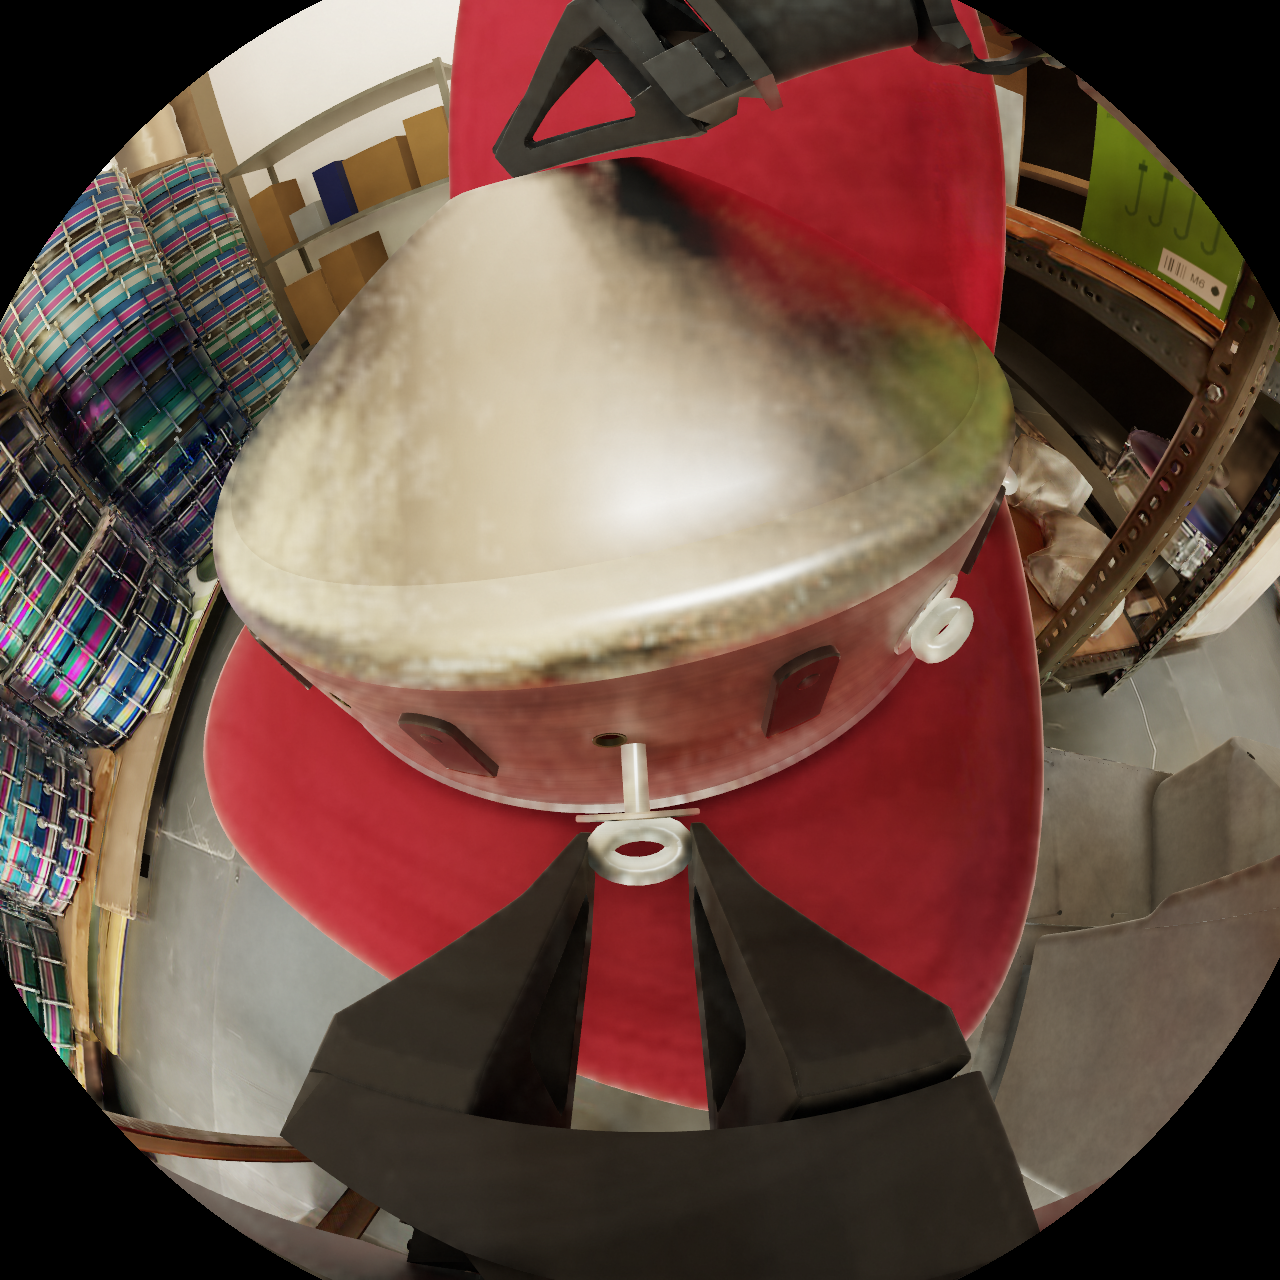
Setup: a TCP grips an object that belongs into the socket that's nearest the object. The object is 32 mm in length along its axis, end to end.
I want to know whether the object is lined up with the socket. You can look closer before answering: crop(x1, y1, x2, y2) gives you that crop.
crop(550, 710, 750, 910)
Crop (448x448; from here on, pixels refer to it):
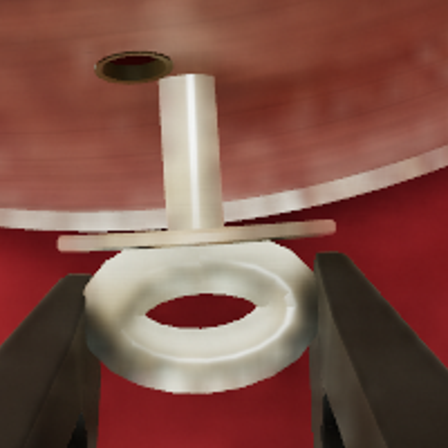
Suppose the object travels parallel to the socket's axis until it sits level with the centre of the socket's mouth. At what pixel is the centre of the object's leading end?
(185, 68)
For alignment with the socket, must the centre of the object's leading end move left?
Yes
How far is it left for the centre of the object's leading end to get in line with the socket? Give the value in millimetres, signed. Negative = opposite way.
5.1
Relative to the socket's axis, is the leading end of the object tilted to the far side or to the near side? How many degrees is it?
14° to the near side
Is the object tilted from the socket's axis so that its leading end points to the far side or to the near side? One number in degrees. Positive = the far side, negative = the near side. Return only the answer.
-14
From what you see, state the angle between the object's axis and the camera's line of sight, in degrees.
82
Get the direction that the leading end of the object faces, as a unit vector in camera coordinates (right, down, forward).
[-0.06, -0.94, 0.34]
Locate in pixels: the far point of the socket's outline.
(135, 81)
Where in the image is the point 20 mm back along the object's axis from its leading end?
(199, 277)
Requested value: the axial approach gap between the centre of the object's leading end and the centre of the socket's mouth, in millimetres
1.1
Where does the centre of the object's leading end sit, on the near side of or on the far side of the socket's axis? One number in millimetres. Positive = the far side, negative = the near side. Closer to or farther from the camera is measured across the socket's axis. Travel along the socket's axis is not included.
0.6
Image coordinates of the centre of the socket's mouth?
(134, 69)
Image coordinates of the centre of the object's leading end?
(186, 78)
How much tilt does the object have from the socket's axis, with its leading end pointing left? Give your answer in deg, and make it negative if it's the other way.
-1
